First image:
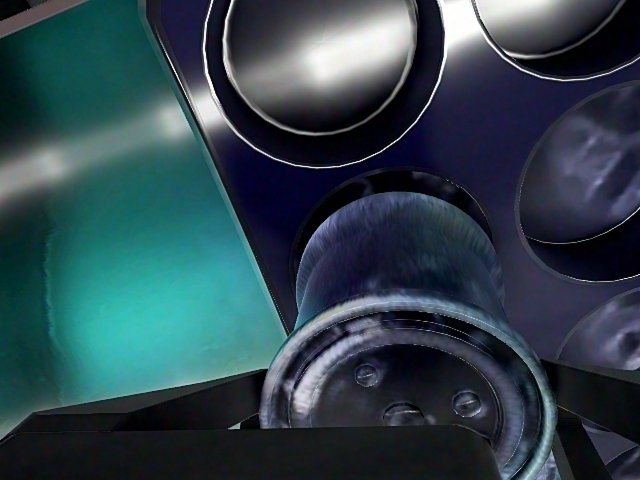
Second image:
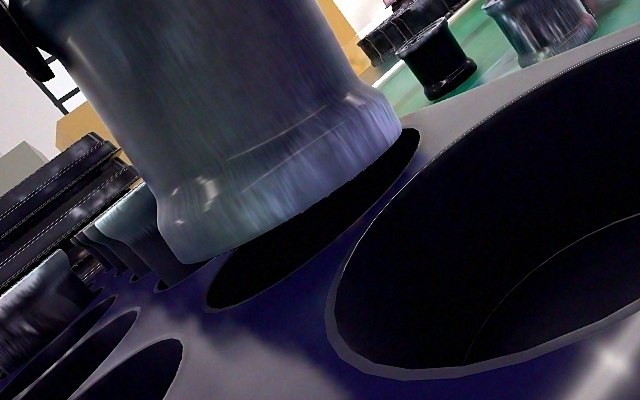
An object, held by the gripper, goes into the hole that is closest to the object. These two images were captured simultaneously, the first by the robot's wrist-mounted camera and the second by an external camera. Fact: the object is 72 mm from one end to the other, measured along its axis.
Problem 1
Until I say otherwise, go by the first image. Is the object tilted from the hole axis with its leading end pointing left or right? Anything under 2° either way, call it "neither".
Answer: Right
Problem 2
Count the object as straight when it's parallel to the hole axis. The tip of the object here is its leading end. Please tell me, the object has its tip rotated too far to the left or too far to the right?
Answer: Too far to the right.
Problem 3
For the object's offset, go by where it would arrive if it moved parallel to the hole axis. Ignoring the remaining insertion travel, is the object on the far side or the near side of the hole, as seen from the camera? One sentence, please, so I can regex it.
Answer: It is on the far side.
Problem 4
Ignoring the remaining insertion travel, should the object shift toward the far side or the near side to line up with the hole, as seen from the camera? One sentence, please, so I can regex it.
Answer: It should shift toward the near side.
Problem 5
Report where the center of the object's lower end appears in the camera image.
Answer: [397, 282]
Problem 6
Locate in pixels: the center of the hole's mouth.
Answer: [393, 265]
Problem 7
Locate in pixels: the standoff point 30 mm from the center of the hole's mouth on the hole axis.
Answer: [408, 307]
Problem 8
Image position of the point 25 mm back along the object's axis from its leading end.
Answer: [399, 321]
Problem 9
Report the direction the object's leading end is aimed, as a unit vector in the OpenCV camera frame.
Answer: [0.10, -0.43, 0.90]
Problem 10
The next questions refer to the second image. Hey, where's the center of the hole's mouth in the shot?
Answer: [309, 212]
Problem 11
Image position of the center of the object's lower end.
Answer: [291, 192]
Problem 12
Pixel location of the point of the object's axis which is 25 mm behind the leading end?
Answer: [243, 114]
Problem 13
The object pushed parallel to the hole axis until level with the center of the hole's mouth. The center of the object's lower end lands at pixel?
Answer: [306, 211]
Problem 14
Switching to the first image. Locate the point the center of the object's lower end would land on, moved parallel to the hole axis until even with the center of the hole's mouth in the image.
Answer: [394, 273]
